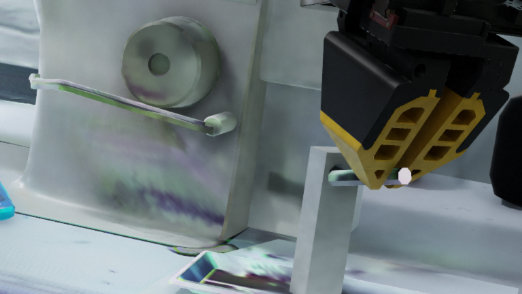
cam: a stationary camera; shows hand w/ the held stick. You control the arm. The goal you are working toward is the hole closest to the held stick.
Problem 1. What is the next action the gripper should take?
Swing the held stick's back end 14° toward the bottom of the picture and 5° away from the viewer, pivoting on its leading end. Move the held stick 2.4 mm toward the top of the picture and 4.0 mm away from the viewer. Then guide it straight in.
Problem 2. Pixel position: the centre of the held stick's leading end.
(334, 178)
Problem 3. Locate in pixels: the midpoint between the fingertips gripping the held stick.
(374, 182)
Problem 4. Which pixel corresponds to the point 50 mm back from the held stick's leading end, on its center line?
(398, 176)
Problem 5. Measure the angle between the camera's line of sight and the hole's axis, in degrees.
38°
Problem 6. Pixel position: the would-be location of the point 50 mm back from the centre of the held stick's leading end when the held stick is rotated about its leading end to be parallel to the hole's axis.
(397, 204)
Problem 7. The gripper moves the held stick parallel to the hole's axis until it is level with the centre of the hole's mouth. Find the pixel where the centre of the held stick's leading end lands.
(329, 176)
